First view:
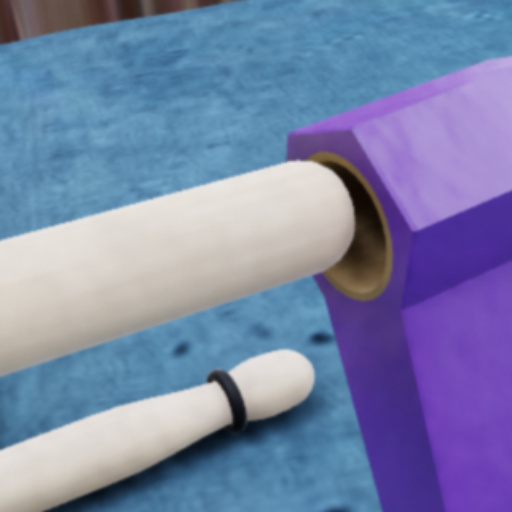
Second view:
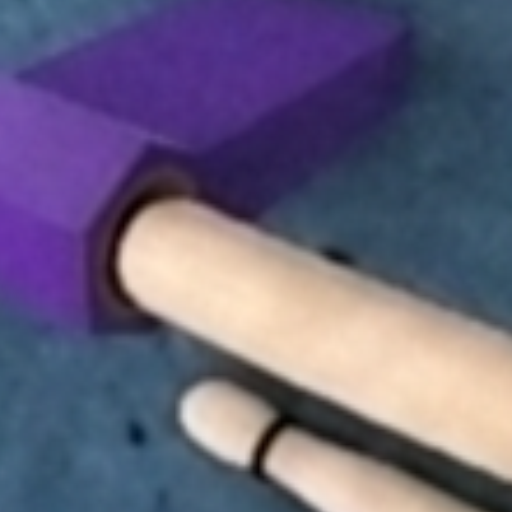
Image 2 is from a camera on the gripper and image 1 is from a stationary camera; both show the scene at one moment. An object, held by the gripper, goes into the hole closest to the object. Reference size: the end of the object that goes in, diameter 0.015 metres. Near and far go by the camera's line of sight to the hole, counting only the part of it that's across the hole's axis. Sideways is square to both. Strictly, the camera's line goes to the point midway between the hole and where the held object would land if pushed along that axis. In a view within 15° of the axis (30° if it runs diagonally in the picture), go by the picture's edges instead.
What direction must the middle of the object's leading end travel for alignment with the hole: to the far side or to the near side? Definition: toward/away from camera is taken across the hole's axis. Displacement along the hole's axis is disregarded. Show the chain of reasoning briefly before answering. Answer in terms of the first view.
The first view: leading end at [335, 208], hole at [341, 227]
The second view: leading end at [144, 242], hole at [150, 243]
Let g be the gap along the axis, d the offset away from the first view's camera, and s the offset downward in the first view
s ≈ -2.7 mm
In the first view it looks -0.2 mm out along the axis: 0.85 g + 0.53 d + 0.01 s = -0.2
In the second view it looks 0.3 mm across the axis (down is positive): 0.6 d - 0.8 s = 0.3
Solving: g = 1.7 mm, d = -3.1 mm
=> Far side
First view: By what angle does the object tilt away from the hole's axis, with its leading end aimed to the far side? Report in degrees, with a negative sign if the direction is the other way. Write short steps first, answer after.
If it were straight, the object would be seen about 58° from end-on
It's seen about 56° from end-on
Its back end leans 58 - 56 = 2° to the near side, so its leading end points to the far side
=> 2
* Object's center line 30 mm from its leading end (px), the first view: [137, 267]
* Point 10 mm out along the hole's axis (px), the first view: [281, 252]
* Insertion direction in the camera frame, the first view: [0.86, -0.38, 0.35]
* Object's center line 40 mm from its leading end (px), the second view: [395, 359]
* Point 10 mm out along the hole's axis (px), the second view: [210, 268]
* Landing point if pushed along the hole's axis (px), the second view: [134, 238]
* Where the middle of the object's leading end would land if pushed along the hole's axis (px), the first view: [345, 204]
